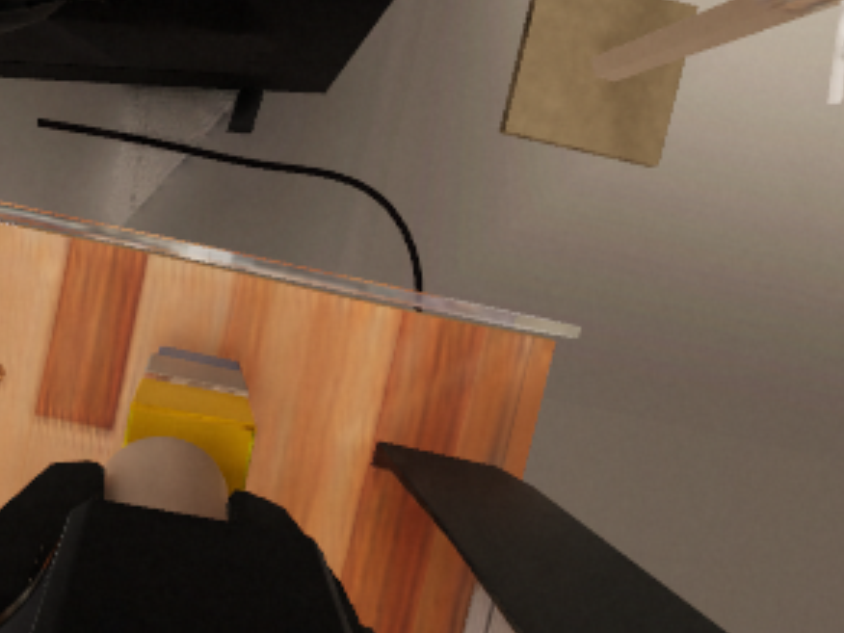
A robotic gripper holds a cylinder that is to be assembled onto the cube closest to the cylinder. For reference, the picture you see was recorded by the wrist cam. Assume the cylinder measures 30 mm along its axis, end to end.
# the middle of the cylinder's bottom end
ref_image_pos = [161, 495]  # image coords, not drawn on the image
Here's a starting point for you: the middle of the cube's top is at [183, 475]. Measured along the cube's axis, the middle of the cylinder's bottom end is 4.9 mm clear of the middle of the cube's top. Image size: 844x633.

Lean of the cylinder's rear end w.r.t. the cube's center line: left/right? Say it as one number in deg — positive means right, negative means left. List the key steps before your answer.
Leading end at [161, 495]
10 mm back along its center line: [159, 521]
If it were straight, that would be at [159, 514]
The difference has a component of 0.6 px right
At about 4.84 px/mm, that's 0.6 / 4.84 = 0.1 mm
Its rear end leans asin(0.1 / 10) = 1° that way, so its leading end points left
Final answer: +1
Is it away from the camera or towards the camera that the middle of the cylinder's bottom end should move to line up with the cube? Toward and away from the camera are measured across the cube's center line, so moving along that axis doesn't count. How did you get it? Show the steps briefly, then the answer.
Leading end at [161, 495], cube at [183, 475]
Gap along the axis ≈ 4.9 mm
Pushed straight on, it lands at [162, 487]
Its miss has a component of 13.7 px away from the camera
Scale that way ≈ 4.29 px/mm
Offset = 13.7 / 4.29 = 3.2 mm
Final answer: towards
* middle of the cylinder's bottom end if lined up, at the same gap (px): [182, 483]
